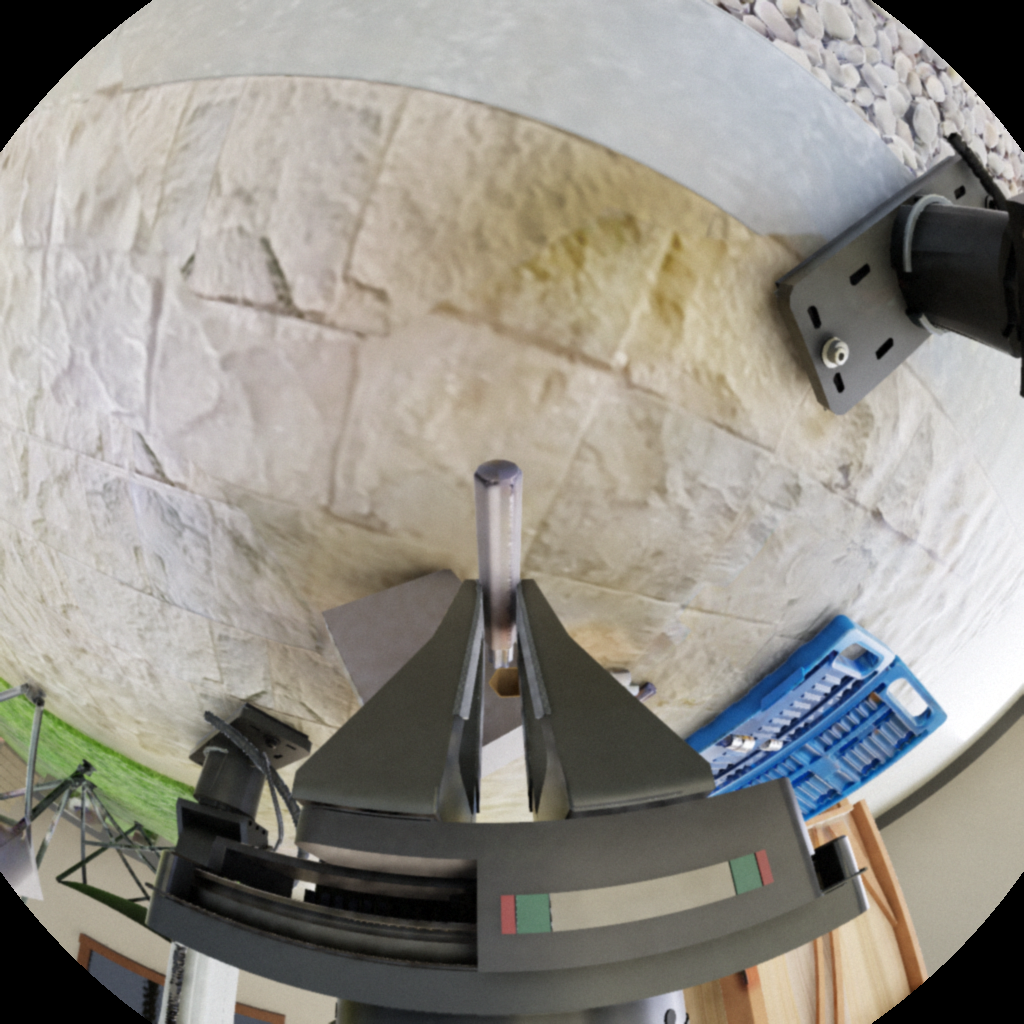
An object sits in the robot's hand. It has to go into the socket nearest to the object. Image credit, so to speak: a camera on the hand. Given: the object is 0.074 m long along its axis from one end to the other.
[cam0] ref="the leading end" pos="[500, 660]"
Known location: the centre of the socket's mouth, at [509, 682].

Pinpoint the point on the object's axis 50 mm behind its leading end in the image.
[498, 551]
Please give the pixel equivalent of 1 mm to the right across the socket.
2.6
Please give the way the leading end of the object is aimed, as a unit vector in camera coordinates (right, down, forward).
[-0.01, 0.80, 0.60]
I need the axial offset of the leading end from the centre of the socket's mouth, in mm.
21.6 mm
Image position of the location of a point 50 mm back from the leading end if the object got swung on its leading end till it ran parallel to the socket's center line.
[509, 541]
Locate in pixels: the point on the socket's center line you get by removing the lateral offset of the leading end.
[513, 646]
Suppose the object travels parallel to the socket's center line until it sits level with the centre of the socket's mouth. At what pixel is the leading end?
[498, 695]
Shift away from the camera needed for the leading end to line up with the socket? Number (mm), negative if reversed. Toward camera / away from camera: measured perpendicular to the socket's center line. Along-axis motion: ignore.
6.6
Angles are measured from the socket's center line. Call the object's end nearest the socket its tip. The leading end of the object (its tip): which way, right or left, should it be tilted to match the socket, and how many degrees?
Left, 2.6°
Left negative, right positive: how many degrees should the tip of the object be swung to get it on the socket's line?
-2.6°
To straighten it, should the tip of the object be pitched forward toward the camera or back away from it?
The tip should be pitched forward toward the camera.
